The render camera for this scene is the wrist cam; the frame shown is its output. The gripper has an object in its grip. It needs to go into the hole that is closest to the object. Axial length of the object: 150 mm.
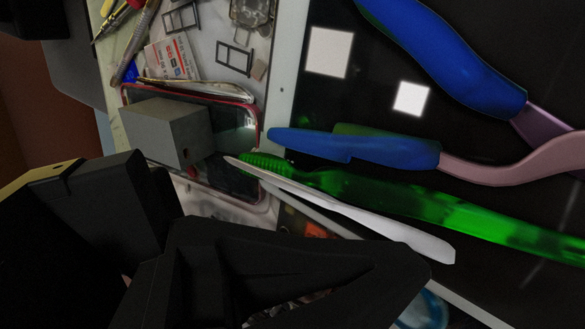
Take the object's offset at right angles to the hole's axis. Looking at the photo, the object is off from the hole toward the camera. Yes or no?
No
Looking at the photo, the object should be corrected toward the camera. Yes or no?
Yes
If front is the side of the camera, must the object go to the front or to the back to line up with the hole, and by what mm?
To the front, 3.9 mm.
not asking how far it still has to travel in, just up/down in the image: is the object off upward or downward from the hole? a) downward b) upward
b
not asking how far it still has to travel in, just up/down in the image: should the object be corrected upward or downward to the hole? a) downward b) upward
a
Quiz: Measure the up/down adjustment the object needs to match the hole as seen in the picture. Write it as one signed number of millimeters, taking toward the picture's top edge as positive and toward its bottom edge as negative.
-5.3 mm
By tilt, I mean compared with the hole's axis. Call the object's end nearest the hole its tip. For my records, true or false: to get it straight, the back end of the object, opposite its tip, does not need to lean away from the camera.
False
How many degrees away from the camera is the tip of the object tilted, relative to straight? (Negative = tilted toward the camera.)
18°
